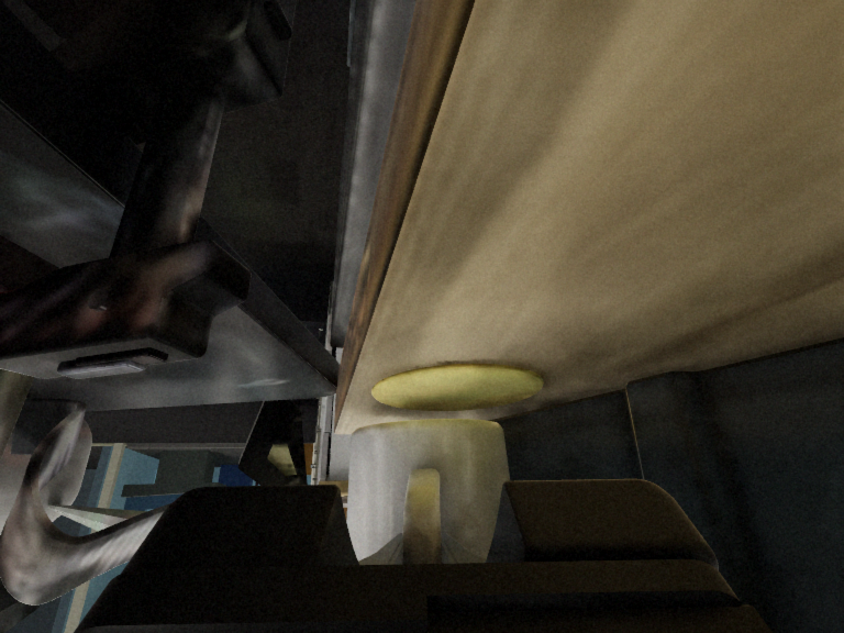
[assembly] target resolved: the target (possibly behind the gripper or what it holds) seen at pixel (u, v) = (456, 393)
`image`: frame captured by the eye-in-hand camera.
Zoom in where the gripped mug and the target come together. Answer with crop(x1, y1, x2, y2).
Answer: crop(230, 240, 590, 600)
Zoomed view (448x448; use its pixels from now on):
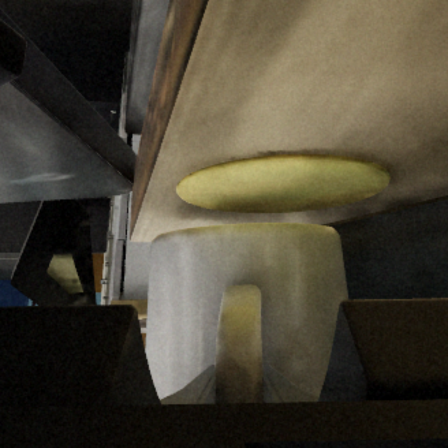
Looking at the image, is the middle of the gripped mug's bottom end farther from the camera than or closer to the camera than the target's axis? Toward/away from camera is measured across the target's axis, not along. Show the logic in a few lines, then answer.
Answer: Leading end at [245, 233], target at [281, 191]
Gap along the axis ≈ 8.3 mm
Pushed straight on, it lands at [244, 212]
Its miss has a component of 18.8 px farther from the camera
Scale that way ≈ 0.61 px/mm
Offset = 18.8 / 0.61 = 30.8 mm
Answer: Farther
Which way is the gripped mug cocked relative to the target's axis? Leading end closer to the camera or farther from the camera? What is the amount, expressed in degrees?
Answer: 4 deg closer
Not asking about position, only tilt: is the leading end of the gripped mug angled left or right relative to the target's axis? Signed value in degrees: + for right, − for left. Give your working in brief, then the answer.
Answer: Leading end at [245, 233]
50 mm back along its center line: [251, 375]
If it were straight, that would be at [250, 376]
The difference has a component of 0.0 px left
At about 2.78 px/mm, that's 0.0 / 2.78 = 0.0 mm
Its back end leans asin(0.0 / 50) = 0° that way
Answer: 0
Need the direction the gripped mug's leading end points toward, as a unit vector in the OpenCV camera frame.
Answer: [-0.04, -0.93, 0.36]
